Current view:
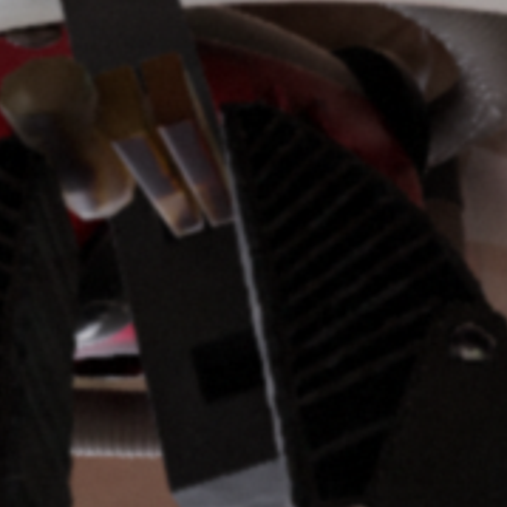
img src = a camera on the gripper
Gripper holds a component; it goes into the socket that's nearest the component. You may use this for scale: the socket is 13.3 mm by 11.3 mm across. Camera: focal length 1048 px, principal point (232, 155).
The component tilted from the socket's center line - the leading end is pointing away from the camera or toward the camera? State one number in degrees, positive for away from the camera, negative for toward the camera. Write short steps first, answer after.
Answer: If it were straight, the component would be seen about 35° from end-on
It's seen about 17° from end-on
Its rear end leans 35 - 17 = 18° toward the camera, so its leading end points away from the camera
=> 18
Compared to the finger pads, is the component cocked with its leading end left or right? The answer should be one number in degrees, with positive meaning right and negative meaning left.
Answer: 4
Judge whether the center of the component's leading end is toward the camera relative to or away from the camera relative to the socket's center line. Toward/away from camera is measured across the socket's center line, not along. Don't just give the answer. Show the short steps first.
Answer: Leading end at (201, 202), socket at (188, 210)
Gap along the axis ≈ 16.0 mm
Pushed straight in, it lands at (217, 247)
Its miss has a component of 44.9 px toward the camera
Scale that way ≈ 4.32 px/mm
Offset = 44.9 / 4.32 = 10.4 mm
=> Toward
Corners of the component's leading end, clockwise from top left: (162, 186), (226, 168), (241, 219), (176, 238)
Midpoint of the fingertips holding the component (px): (145, 181)
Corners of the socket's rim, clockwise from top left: (150, 197), (213, 178), (227, 223), (161, 243)
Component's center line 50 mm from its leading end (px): (149, 103)
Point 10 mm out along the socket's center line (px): (178, 182)
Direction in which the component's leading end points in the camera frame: [0.11, 0.31, 0.94]
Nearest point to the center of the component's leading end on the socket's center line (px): (171, 164)
